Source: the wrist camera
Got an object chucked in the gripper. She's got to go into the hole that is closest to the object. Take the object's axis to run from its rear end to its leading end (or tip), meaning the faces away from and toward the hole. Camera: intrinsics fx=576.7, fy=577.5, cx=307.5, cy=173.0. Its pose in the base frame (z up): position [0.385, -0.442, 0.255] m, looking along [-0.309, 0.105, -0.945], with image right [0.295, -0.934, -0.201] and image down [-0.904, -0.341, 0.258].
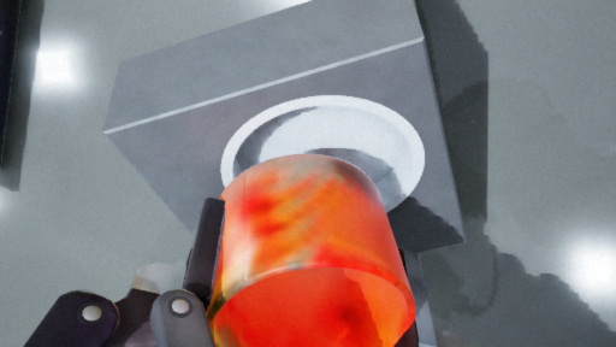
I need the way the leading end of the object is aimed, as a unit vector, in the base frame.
[0.35, 0.41, -0.84]

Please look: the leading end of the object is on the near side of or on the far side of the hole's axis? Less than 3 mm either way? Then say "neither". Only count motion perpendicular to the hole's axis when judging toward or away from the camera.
far side

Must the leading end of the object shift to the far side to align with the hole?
no

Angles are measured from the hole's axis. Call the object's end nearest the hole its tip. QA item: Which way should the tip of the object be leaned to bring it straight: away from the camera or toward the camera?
The tip should be leaned 6° toward the camera.

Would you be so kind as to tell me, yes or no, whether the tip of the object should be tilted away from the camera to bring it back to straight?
No

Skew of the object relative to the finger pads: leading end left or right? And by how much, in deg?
left, 8°

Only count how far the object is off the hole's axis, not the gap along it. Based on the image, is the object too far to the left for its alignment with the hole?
Yes

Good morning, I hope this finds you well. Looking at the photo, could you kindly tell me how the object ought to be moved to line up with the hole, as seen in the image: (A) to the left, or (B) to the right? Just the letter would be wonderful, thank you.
B
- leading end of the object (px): (298, 212)
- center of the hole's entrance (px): (323, 172)
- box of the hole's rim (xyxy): [233, 105, 412, 225]
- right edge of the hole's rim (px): (412, 165)
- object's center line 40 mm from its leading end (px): (311, 319)
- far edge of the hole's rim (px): (325, 225)
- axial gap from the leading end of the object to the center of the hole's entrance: 5.5 mm
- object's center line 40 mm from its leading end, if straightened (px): (304, 327)
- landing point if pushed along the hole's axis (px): (297, 199)
